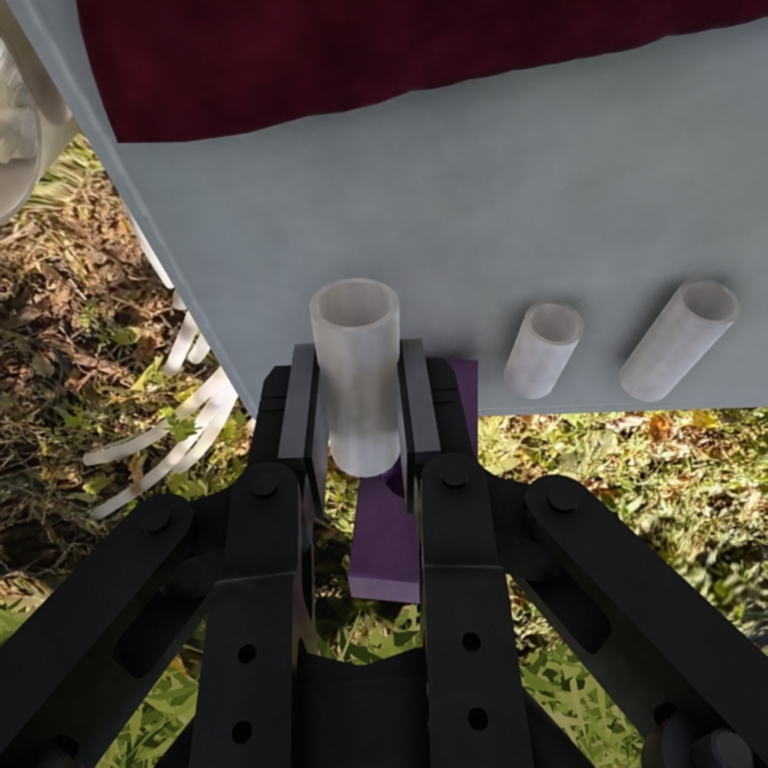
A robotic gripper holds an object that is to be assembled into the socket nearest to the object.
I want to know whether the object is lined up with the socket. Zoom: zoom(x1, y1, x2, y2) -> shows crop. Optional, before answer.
zoom(220, 220, 570, 570)
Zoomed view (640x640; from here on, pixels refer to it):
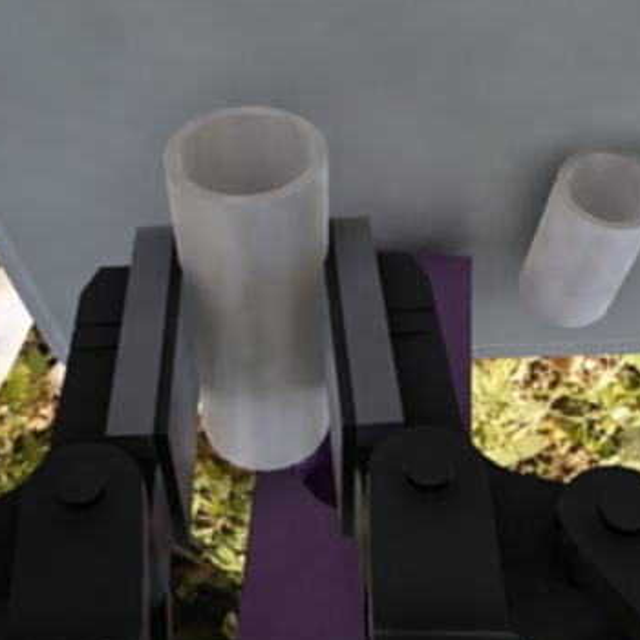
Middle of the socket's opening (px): [355, 453]
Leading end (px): [266, 418]
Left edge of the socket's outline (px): [294, 448]
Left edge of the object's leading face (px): [204, 416]
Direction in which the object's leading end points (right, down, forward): [0.03, 0.71, 0.71]
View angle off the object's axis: 38°

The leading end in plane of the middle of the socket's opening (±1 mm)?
No
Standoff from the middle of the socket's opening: 27.9 mm
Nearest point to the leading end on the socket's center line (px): [367, 384]
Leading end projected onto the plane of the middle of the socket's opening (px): [268, 484]

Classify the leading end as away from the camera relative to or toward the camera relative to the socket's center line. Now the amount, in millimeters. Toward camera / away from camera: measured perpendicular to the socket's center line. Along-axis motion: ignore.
Toward, 7.2 mm

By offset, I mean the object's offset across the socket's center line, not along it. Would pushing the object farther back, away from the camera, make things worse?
No

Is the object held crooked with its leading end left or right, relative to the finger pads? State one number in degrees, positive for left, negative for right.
0

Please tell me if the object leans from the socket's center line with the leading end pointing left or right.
Right

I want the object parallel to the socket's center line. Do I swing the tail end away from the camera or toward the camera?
Toward

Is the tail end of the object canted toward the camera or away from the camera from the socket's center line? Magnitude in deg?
Away, 13°

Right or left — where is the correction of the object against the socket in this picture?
Right

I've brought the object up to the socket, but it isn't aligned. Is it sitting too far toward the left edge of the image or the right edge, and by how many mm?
The left edge, 15.2 mm
